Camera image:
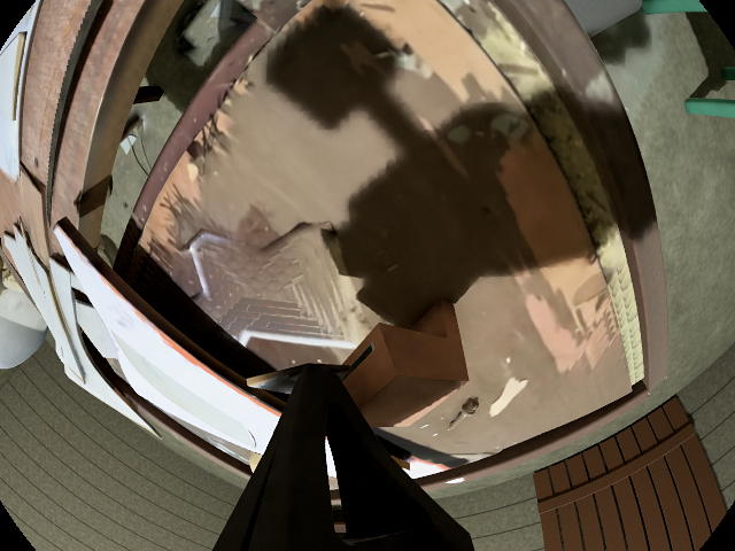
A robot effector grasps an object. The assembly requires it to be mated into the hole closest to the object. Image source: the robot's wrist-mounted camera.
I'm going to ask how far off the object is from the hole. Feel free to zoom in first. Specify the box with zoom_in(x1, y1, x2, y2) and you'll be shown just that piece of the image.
zoom_in(210, 240, 430, 460)
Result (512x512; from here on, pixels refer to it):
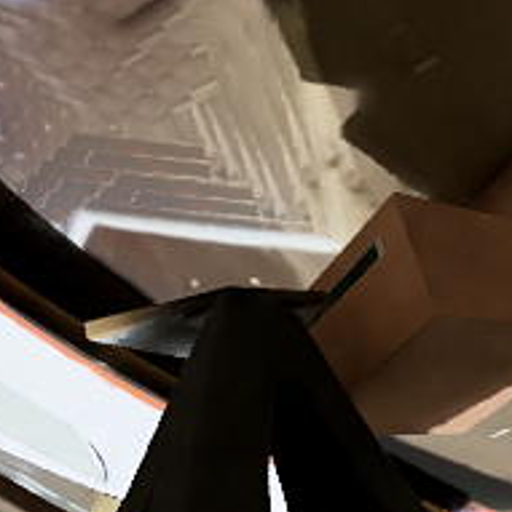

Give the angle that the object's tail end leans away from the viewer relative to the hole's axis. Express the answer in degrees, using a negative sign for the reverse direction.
-5

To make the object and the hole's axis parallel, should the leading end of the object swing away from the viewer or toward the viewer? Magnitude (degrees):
5° toward

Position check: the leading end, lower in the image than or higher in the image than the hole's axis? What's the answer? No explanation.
lower

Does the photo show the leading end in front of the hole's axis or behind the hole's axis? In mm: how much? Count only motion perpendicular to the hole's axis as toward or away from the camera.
3.5 mm behind

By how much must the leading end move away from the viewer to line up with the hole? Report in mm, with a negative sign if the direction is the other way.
-3.5

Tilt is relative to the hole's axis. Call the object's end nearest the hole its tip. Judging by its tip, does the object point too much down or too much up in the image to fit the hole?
up

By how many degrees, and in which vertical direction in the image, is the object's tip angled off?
10° up
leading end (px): (312, 321)
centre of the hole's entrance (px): (337, 292)
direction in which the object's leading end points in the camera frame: [0.77, 0.13, 0.63]
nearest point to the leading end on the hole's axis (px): (326, 290)
